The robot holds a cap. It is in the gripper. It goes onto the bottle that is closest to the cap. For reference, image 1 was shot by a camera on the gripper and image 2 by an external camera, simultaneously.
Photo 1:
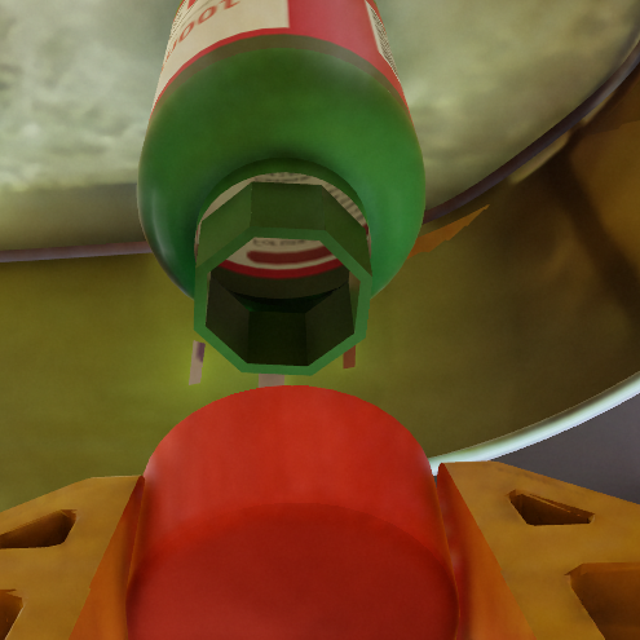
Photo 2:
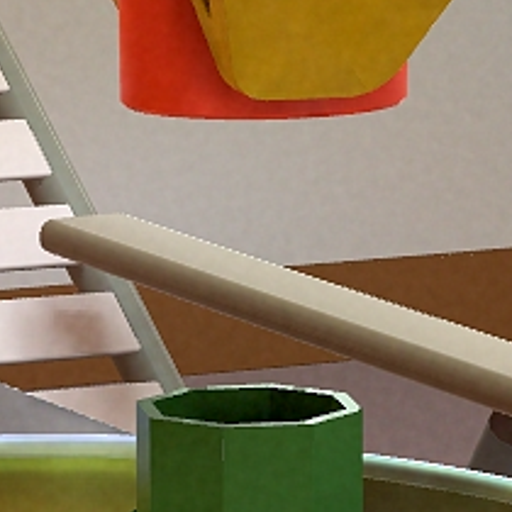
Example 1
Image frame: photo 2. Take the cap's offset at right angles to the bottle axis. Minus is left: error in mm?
1.4 mm
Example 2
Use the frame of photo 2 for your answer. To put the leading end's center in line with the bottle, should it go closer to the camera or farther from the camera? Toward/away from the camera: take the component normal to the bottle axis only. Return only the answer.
closer
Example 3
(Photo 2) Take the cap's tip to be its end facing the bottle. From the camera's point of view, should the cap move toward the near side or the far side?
Toward the near side.
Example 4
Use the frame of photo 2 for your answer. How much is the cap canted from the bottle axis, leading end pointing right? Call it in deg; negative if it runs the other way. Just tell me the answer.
+1
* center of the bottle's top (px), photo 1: (281, 304)
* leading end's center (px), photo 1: (287, 499)
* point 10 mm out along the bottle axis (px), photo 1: (282, 357)
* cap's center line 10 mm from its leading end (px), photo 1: (290, 587)
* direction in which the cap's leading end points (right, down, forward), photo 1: [-0.02, -0.43, 0.90]
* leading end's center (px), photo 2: (263, 102)
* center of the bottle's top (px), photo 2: (249, 404)
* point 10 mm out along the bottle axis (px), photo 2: (249, 301)
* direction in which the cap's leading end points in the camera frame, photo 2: [0.02, 0.98, 0.19]
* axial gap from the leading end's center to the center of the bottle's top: 29.2 mm
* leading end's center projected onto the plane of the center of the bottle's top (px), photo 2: (263, 403)
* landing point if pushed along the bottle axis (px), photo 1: (283, 315)
